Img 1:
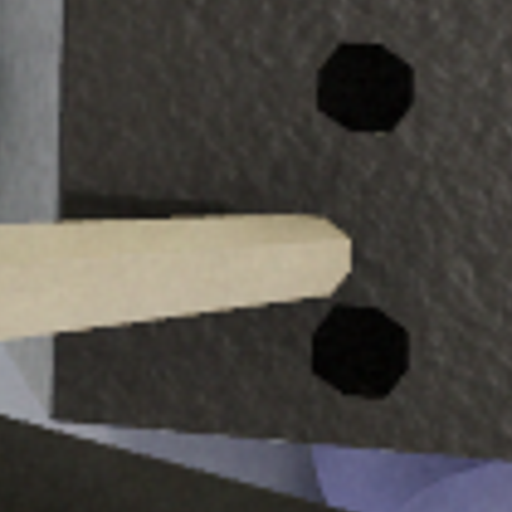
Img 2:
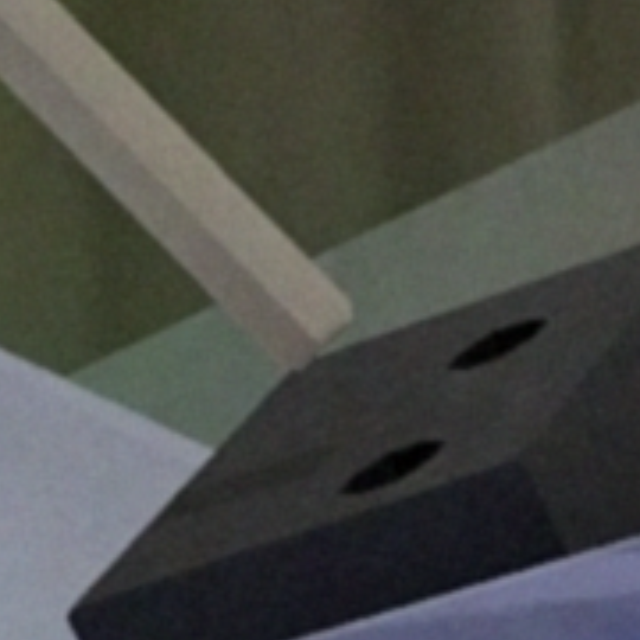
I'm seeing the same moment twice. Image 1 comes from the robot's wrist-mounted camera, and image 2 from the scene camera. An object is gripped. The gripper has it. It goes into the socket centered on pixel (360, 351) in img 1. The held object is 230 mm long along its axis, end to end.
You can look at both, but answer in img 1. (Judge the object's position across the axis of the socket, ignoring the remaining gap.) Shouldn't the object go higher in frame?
No

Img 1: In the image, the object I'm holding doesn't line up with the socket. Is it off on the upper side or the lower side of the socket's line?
upper

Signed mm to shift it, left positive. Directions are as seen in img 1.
-4.6 mm

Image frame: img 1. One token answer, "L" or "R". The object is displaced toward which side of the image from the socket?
L

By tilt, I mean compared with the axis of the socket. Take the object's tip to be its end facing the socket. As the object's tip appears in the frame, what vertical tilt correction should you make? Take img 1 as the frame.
Tip tilted up

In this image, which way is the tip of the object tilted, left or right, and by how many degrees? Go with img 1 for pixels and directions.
Right, 22.7 degrees

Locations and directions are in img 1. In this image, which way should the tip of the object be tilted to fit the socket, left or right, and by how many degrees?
Left, 22.7 degrees
